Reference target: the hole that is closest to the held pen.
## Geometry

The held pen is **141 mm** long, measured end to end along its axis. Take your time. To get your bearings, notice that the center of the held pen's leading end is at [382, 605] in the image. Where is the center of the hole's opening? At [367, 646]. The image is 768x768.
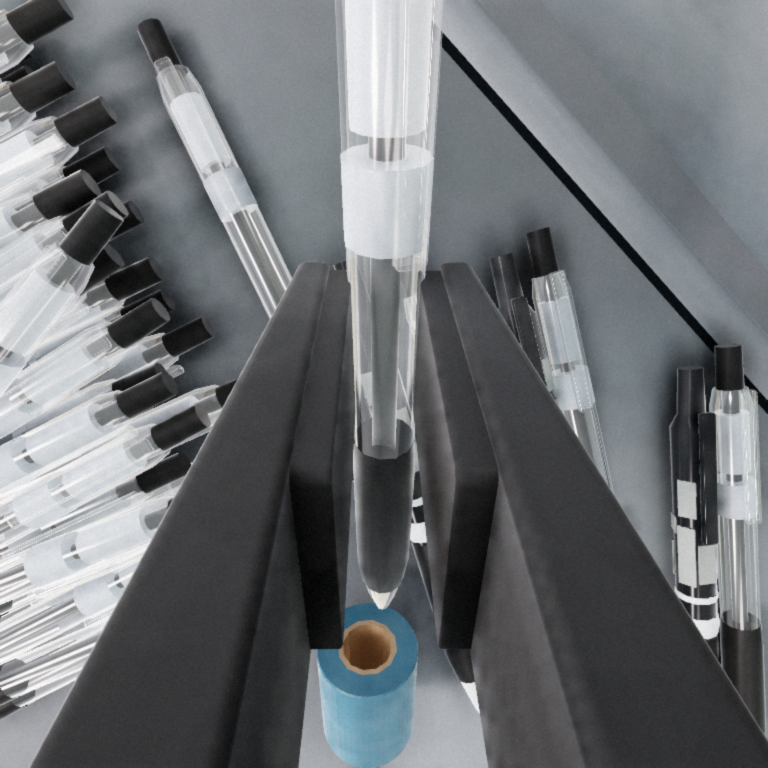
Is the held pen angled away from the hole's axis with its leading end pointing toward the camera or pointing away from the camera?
Away
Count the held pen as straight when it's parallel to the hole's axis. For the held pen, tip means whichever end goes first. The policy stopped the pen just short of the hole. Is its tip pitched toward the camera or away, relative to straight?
Its tip is pitched away from the camera.
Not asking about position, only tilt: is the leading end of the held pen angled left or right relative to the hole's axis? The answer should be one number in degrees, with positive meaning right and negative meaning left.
0
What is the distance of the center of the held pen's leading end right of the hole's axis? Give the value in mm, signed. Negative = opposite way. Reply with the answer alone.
3.7
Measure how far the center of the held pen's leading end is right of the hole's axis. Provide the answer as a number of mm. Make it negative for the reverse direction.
3.7
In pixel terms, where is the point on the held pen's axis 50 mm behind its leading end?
[383, 464]
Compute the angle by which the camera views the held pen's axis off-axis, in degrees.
27°
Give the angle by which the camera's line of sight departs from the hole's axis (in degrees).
33°
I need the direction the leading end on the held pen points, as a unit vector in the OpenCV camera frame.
[-0.01, 0.77, 0.64]
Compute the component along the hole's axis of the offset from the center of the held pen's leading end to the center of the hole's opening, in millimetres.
15.8 mm
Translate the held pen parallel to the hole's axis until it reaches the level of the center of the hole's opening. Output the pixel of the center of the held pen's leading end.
[382, 645]
